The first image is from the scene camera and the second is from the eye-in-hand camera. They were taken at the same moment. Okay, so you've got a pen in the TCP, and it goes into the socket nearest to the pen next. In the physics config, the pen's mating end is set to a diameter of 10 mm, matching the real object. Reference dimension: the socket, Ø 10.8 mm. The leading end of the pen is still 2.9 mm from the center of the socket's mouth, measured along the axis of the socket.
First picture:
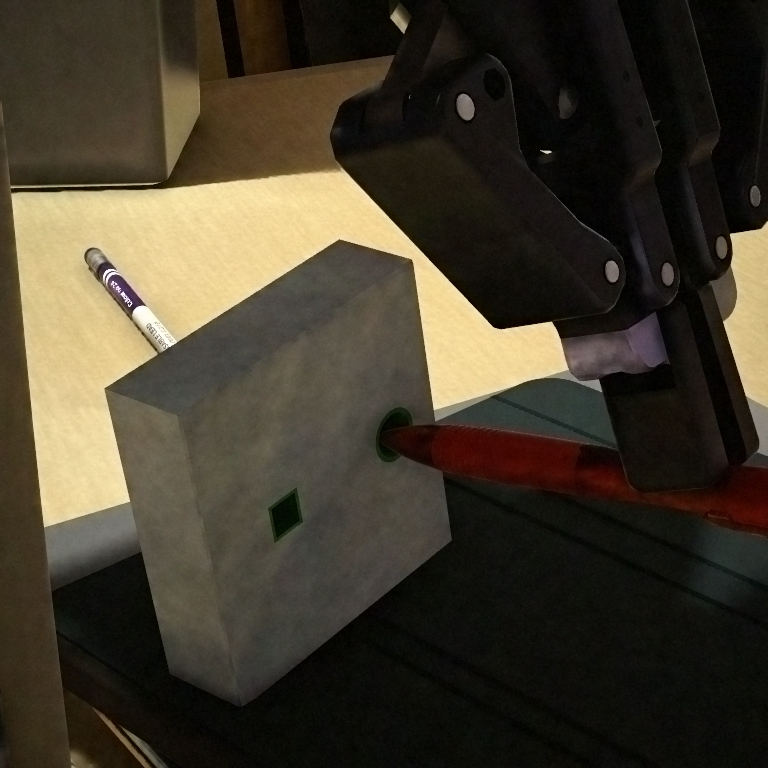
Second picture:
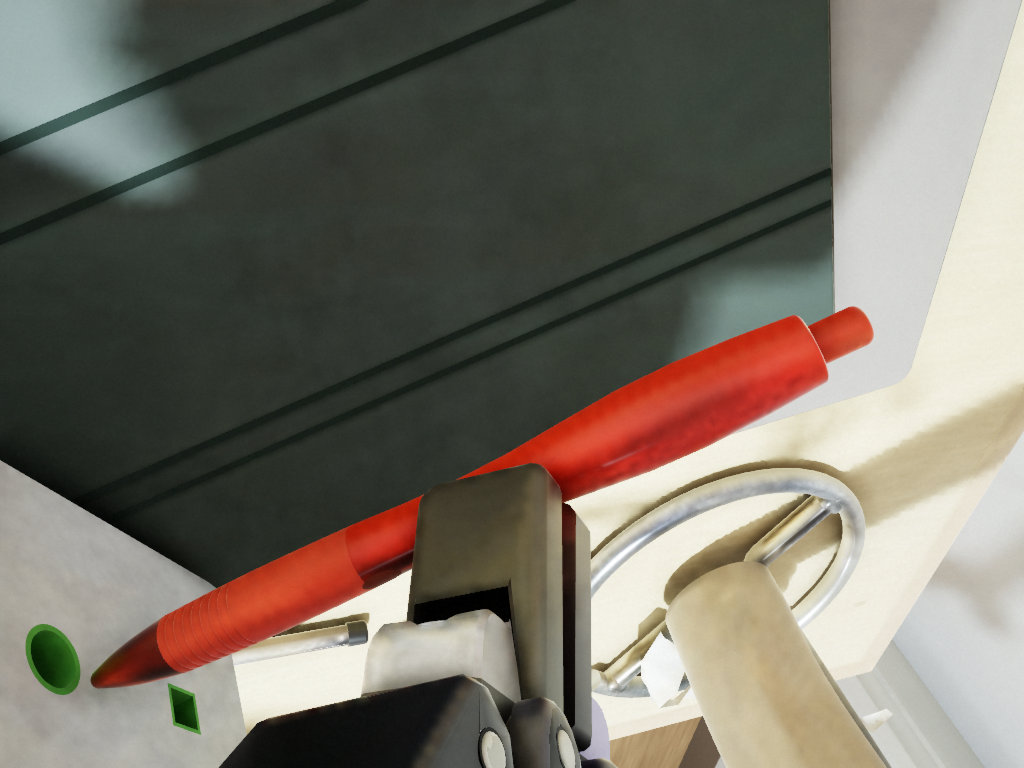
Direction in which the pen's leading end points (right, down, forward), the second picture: [-0.88, 0.43, 0.18]
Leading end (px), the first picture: [383, 437]
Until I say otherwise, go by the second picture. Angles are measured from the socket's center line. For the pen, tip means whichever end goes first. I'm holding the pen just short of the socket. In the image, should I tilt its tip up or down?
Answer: Down
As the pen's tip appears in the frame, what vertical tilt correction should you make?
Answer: Tip tilted down
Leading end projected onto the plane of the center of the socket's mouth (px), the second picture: [81, 688]
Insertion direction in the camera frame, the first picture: [-0.75, -0.25, 0.61]
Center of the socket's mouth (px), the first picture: [394, 434]
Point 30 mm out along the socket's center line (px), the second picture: [201, 578]
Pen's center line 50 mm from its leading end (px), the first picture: [565, 466]
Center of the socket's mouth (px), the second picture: [53, 658]
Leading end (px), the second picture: [95, 681]
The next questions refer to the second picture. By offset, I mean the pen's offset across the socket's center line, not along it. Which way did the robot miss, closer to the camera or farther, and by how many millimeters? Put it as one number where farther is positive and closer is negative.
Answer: +3.3 mm
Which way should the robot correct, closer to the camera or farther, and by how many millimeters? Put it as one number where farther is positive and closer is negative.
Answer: -3.3 mm
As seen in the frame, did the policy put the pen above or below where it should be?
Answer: Below
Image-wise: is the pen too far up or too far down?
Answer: Too far down
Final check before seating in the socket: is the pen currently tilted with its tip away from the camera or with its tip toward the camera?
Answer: It is tilted with its tip 8° away from the camera.
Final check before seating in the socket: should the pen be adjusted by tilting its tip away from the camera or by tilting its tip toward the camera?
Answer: It should be adjusted by tilting its tip 8° toward the camera.
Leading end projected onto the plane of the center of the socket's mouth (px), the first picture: [373, 434]
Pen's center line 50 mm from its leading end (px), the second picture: [333, 570]
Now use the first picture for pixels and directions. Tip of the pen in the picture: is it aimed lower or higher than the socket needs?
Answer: lower
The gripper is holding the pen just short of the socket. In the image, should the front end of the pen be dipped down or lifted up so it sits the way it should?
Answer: up
